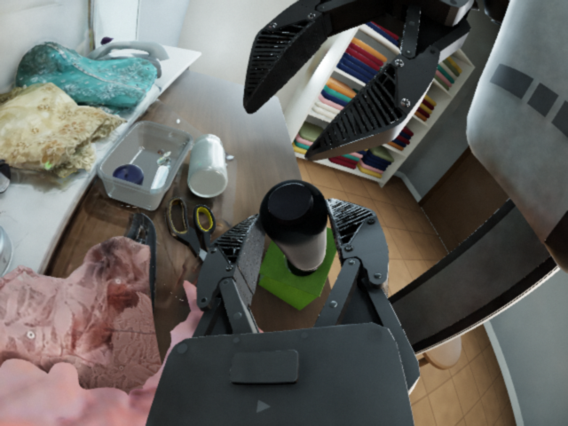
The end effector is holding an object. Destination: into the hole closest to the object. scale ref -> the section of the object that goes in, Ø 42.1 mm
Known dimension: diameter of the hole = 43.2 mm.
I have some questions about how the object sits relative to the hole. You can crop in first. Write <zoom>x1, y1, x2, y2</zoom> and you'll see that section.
<zoom>260, 200, 370, 310</zoom>
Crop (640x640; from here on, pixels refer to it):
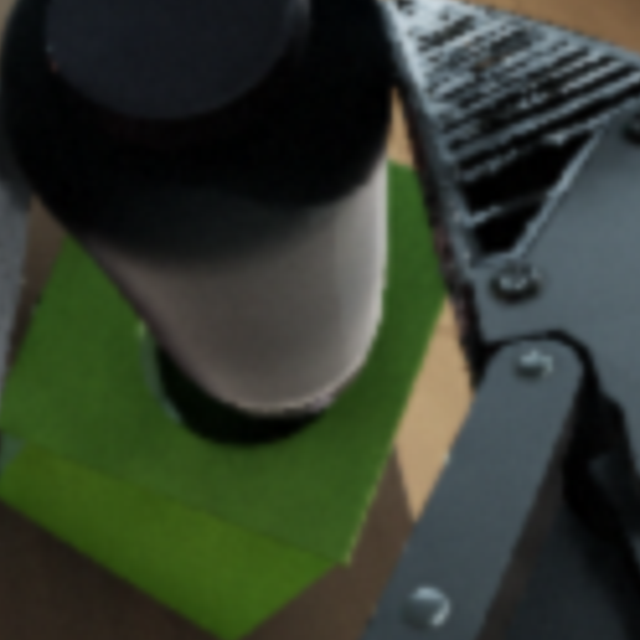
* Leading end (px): [278, 327]
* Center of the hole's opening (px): [245, 338]
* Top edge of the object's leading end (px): [278, 237]
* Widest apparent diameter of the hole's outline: 218 px
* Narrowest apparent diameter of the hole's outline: 213 px
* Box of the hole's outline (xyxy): [138, 231, 354, 446]
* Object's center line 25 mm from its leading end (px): [265, 289]
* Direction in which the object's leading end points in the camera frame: [0.18, 0.43, 0.88]

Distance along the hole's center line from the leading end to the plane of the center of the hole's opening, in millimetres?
Can't tell exactly when looking along the axis: about 0 to 14 mm. A side view would help.
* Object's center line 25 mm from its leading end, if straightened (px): [272, 311]
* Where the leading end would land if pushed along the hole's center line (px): [279, 329]

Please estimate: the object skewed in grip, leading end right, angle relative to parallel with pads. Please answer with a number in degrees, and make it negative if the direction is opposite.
-3.9

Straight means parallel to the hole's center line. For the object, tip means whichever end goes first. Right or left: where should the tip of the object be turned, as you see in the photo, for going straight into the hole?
left

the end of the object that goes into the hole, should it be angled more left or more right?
left

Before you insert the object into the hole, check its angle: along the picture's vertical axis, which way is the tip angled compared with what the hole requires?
Down

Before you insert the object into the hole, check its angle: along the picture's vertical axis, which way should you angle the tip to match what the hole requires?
Up
